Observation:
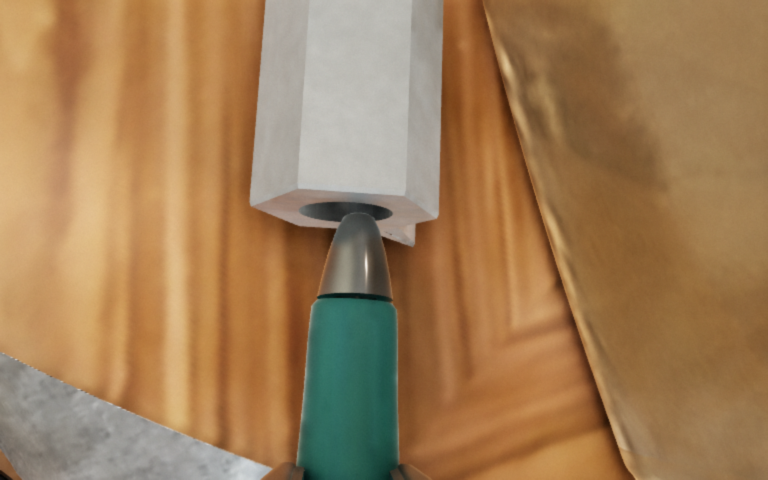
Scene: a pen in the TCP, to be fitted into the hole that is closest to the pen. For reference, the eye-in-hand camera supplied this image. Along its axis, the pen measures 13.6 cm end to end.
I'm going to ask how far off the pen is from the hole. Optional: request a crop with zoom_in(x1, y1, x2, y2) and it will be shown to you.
zoom_in(130, 10, 600, 480)
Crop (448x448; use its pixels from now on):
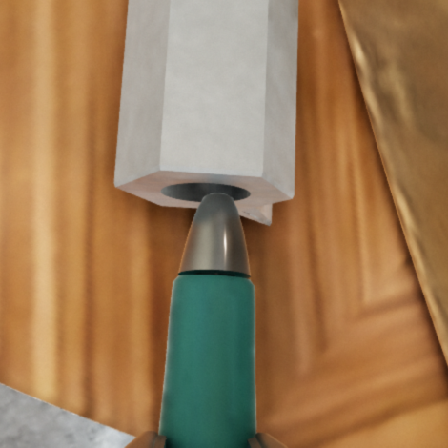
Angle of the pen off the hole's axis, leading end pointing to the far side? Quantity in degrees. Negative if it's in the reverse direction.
4
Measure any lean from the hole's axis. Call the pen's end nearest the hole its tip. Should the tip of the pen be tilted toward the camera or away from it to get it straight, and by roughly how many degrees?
Toward the camera, 4°
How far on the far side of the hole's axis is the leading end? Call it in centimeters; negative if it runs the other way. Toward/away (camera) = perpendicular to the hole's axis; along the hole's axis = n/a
-0.4
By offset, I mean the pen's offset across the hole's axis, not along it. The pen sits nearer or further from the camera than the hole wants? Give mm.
Nearer, 4 mm.
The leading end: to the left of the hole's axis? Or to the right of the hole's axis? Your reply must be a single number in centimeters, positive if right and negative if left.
0.2
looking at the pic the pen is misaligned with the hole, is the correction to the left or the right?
to the left
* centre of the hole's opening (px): (205, 193)
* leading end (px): (218, 196)
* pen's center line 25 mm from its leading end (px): (208, 404)
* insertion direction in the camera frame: [0.04, -0.98, 0.19]
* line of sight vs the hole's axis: 77°
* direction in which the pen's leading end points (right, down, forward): [0.03, -0.97, 0.25]
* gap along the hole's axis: 0.1 cm
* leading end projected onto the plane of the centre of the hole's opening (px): (218, 186)
